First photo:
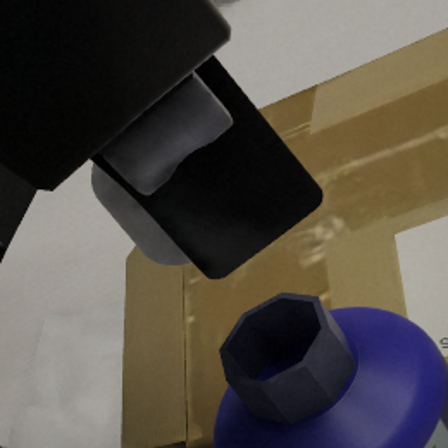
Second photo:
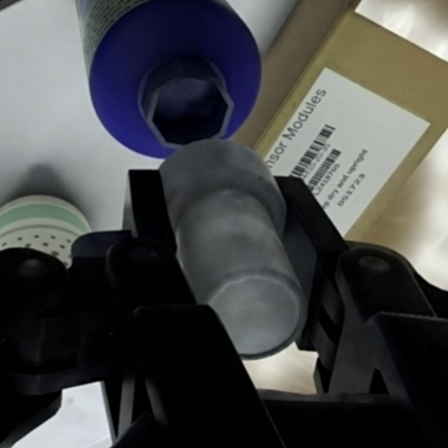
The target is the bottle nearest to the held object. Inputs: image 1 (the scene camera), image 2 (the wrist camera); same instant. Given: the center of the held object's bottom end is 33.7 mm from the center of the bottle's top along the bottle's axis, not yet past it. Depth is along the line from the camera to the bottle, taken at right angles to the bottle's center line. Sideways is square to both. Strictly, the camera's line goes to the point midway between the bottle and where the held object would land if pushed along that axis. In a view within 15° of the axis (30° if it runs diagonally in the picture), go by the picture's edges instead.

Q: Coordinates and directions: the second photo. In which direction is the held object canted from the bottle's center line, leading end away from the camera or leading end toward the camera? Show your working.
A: If it were straight, the held object would be seen about 33° from end-on
It's seen about 29° from end-on
Its back end leans 33 - 29 = 4° toward the camera, so its leading end points away from the camera
Final answer: away
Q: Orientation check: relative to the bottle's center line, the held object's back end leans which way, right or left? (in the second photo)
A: left
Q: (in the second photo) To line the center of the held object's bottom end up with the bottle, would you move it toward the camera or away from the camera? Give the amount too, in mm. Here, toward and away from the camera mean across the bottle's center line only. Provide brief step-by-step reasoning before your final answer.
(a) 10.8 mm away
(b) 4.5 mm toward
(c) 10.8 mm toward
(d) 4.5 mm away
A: The second photo: leading end at [211, 196], bottle at [190, 113]
The first photo: leading end at [209, 197], bottle at [272, 338]
Let g be the gap along the axis, d the offset away from the second photo's camera, and s the offset to the right in the second photo
s ≈ -3.5 mm
In the second photo it looks 19.2 mm out along the axis: 0.45 g + 0.89 d + 0.02 s = 19.2
In the first photo it looks 25.2 mm out along the axis: 0.77 g + 0.26 d + 0.58 s = 25.2
Solving: g = 33.8 mm, d = 4.5 mm
Final answer: b
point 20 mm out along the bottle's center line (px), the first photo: [219, 268]
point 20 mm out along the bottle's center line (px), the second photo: [205, 147]
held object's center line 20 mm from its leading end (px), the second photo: [226, 241]
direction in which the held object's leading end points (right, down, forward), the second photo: [-0.01, -0.41, 0.91]
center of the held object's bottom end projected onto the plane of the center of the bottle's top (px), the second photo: [184, 132]
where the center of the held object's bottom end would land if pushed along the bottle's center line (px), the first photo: [299, 324]
